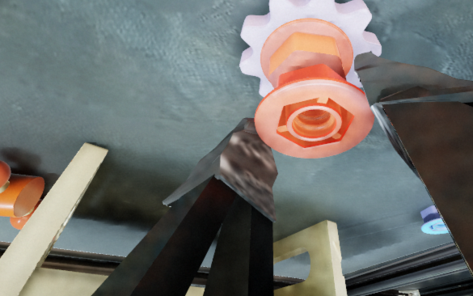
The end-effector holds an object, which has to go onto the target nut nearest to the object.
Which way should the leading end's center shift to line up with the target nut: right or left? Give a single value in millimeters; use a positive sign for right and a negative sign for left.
-0.3
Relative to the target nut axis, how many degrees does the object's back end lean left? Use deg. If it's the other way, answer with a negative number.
0
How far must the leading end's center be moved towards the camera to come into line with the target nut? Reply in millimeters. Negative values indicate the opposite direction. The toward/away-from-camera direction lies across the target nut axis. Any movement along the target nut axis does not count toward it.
2.4
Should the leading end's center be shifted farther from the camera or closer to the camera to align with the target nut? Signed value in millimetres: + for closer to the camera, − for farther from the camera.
2.4
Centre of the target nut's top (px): (308, 81)
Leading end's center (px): (311, 95)
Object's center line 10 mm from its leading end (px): (313, 119)
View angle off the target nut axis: 41°
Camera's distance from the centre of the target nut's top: 8.3 cm
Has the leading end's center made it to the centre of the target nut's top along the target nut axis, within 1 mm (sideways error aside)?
No
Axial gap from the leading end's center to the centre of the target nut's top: 4.4 mm
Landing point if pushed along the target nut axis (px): (310, 87)
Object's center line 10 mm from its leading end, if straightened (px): (313, 119)
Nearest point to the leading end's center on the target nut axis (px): (309, 90)
